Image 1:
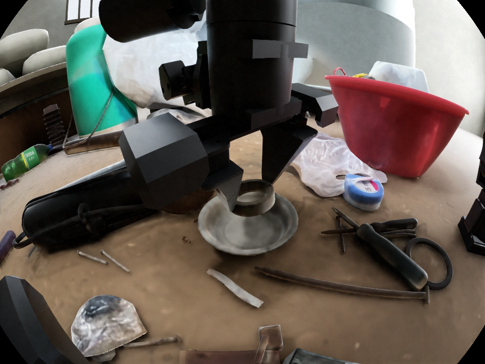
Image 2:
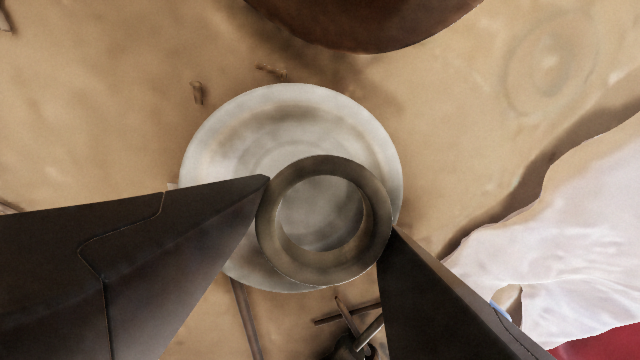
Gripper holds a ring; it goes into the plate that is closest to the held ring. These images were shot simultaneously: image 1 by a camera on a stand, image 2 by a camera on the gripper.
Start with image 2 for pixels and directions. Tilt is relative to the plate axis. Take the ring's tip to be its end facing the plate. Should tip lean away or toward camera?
toward
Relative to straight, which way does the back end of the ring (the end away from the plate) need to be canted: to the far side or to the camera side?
Far side
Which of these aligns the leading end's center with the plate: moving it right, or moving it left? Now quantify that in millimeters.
left, 9.6 mm
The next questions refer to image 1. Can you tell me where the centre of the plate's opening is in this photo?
(247, 214)
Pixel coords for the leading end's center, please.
(251, 201)
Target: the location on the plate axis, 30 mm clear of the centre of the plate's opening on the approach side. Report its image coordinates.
(246, 190)
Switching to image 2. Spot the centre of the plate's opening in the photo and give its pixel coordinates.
(299, 204)
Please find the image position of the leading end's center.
(322, 212)
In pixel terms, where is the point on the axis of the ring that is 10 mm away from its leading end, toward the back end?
(324, 221)
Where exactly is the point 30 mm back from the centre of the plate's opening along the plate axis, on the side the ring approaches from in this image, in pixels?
(300, 241)
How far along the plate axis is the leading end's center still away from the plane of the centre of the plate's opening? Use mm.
10.3 mm
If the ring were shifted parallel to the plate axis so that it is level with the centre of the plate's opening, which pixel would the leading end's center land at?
(319, 203)
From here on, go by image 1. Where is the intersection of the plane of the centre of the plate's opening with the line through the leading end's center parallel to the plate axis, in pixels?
(251, 209)
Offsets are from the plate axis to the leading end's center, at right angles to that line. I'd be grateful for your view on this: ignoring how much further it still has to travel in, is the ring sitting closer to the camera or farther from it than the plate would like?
farther
